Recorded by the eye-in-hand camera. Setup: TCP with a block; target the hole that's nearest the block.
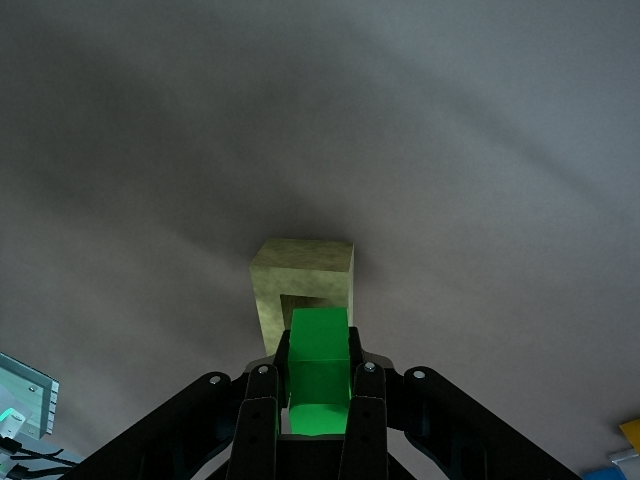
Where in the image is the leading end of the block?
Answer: (322, 345)
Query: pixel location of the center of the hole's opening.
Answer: (306, 331)
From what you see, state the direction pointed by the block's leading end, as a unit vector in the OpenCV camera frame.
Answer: [0.01, -0.47, 0.88]
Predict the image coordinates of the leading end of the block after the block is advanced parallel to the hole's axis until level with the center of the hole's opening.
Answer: (326, 327)
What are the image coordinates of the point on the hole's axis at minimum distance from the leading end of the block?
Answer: (301, 348)
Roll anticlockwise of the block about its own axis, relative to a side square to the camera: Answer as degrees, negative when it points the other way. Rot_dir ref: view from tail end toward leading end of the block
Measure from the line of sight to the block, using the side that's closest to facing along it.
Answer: +3
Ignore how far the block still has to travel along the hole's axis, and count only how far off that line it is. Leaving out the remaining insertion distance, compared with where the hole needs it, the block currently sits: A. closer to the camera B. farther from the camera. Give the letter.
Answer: A
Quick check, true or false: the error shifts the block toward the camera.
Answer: True
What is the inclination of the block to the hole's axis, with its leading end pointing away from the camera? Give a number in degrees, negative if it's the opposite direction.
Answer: +3
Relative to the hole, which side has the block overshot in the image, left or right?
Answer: Right
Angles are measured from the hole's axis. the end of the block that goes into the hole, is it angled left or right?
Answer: left
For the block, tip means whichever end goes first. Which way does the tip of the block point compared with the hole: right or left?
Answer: Left
